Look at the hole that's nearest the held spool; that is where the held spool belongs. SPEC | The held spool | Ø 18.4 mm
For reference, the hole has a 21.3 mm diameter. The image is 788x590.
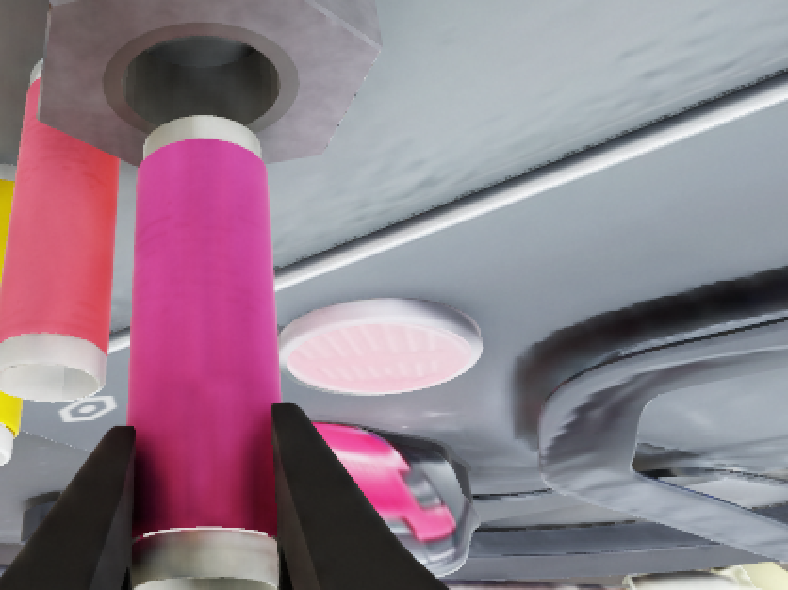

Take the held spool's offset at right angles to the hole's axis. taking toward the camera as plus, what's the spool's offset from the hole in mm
-13.0 mm
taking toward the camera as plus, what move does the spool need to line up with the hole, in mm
+13.0 mm
